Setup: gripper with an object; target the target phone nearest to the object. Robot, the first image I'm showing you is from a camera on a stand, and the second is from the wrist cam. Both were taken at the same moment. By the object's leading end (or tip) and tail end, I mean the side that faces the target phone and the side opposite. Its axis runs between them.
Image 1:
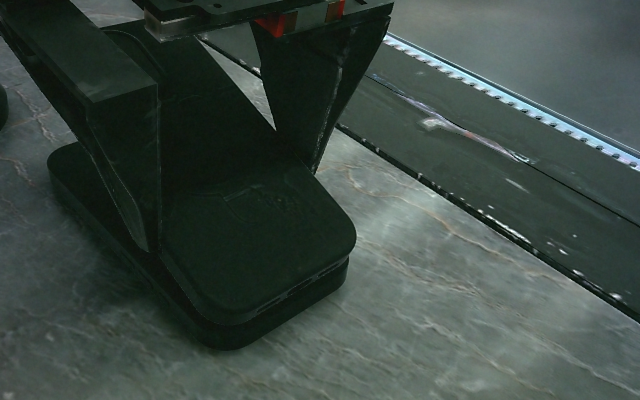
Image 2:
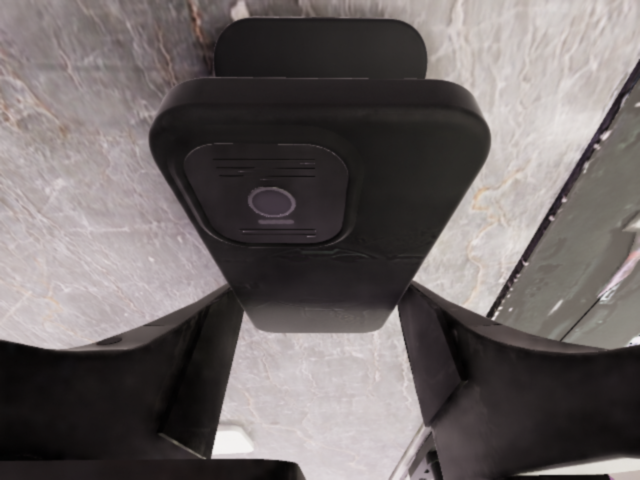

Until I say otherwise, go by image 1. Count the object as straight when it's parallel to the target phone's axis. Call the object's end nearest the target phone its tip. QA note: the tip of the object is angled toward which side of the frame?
Left
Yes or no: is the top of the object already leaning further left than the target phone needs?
no
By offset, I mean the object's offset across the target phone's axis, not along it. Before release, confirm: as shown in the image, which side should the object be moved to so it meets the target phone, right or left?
Left
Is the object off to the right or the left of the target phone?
It's off to the right.
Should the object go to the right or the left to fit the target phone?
It should go to the left.
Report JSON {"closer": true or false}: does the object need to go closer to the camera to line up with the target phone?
{"closer": false}
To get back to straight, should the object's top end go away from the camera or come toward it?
Away
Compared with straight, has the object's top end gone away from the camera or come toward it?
Toward
